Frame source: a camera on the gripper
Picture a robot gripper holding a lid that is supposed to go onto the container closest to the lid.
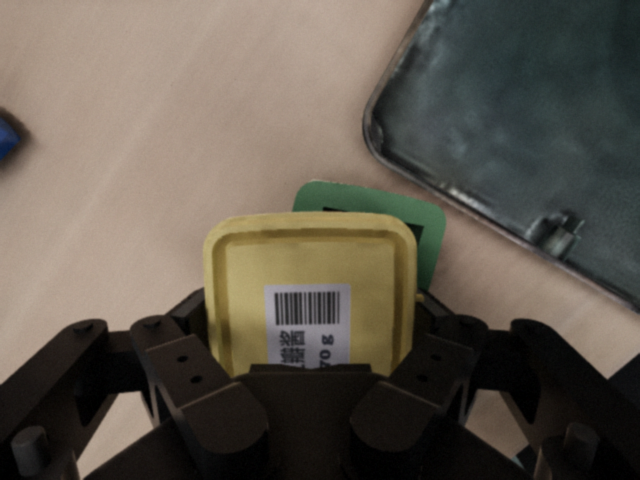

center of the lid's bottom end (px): [316, 330]
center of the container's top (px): [355, 280]
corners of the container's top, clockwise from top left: [294, 174], [454, 203], [406, 368], [266, 349]
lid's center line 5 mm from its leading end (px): [316, 337]
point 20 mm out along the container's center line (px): [361, 300]
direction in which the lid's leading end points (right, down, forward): [-0.03, -0.27, 0.96]
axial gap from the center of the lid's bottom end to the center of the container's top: 32.5 mm
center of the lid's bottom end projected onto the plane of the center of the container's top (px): [315, 292]

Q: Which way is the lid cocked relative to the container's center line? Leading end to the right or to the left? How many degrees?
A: 0°

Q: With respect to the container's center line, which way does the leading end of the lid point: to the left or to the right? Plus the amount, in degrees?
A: 0°

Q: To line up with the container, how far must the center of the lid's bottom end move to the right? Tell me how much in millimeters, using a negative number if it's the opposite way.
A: 19.1

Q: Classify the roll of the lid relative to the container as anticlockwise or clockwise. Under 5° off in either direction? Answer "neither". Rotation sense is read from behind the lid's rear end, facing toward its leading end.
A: anticlockwise

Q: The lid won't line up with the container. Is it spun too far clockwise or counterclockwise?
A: It's spun 11° too far counterclockwise.

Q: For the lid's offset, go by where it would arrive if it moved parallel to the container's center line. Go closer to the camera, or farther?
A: Closer.

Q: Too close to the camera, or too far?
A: Too far.
